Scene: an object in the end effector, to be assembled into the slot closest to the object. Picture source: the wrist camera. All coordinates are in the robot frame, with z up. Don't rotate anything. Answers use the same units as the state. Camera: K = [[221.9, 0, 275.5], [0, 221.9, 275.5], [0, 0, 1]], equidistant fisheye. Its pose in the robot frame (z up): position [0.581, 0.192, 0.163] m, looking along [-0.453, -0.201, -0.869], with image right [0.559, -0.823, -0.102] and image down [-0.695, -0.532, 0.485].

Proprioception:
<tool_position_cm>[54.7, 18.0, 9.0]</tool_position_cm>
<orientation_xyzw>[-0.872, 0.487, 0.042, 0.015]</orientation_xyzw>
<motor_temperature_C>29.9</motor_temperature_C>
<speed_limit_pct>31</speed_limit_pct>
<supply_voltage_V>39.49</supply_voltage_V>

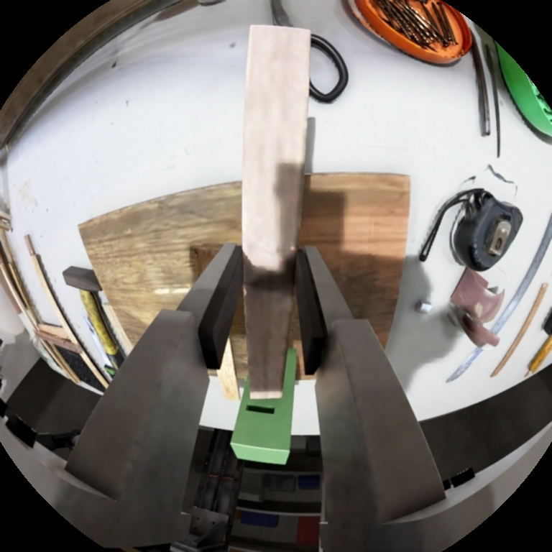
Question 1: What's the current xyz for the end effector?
[54.7, 18.0, 9.0]
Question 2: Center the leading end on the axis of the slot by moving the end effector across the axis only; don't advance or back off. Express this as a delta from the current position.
[-0.2, 0.4, -0.2]
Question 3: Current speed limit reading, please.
31%
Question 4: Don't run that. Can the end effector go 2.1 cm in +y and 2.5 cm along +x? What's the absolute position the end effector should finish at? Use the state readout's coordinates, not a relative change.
[57.2, 20.1, 9.0]
